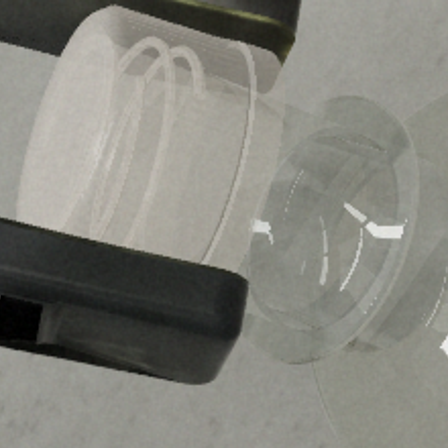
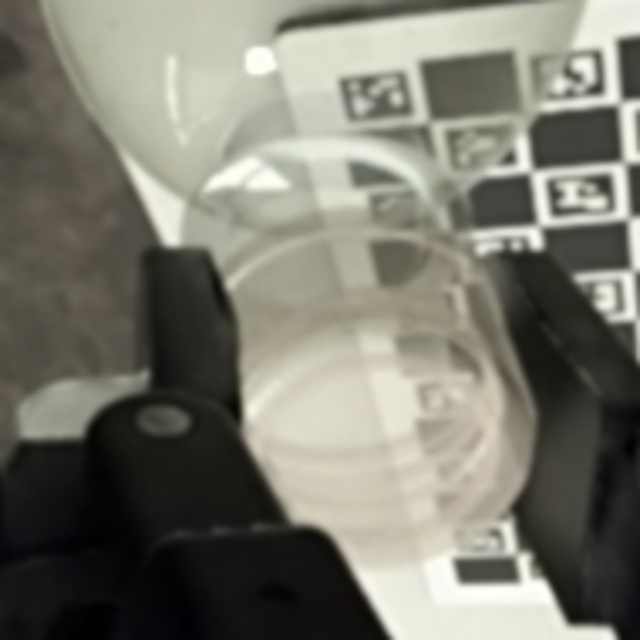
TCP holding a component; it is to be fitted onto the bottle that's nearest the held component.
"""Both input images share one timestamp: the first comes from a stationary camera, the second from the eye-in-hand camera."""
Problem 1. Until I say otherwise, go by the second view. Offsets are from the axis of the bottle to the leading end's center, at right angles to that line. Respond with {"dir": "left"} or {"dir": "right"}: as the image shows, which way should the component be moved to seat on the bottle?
{"dir": "left"}

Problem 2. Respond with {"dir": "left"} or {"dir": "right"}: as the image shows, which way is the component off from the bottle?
{"dir": "right"}

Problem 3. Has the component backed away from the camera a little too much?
No

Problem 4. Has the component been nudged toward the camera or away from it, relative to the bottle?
Toward it

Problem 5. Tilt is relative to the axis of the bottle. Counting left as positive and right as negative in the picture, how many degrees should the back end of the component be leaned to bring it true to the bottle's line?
6°

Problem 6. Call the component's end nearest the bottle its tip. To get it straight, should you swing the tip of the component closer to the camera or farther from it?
closer
